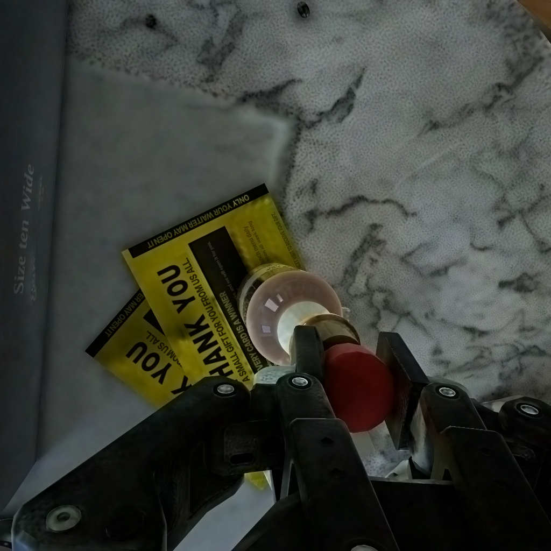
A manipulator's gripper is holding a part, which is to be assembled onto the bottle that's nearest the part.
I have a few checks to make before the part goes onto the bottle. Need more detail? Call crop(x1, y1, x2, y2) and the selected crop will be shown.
crop(280, 300, 440, 460)
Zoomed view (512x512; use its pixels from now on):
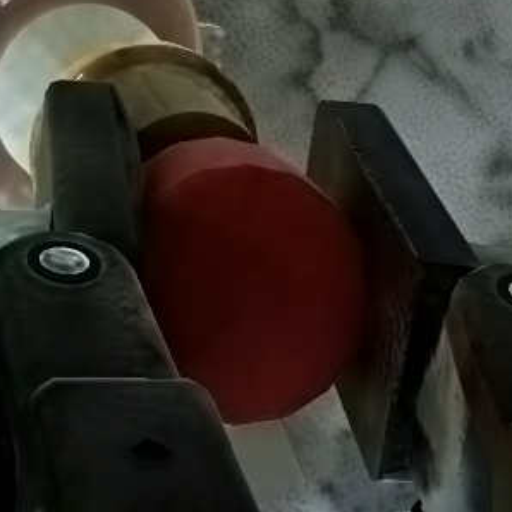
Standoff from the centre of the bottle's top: 5.1 mm
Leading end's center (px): (213,253)

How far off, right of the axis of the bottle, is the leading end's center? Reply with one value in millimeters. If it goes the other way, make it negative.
1.1
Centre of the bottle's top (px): (190,198)
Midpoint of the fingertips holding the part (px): (202,171)
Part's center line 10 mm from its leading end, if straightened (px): (243,283)
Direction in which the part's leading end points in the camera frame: [-0.03, -0.06, 1.00]
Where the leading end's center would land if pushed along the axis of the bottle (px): (200,240)

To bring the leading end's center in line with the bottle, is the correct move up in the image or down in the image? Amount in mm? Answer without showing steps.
Up, 4.4 mm

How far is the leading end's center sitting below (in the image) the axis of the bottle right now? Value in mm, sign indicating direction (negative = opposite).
4.4
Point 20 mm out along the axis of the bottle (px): (248,253)

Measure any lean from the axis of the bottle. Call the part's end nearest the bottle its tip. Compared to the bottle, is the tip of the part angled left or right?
Right.

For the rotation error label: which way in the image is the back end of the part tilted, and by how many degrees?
Left, 6°
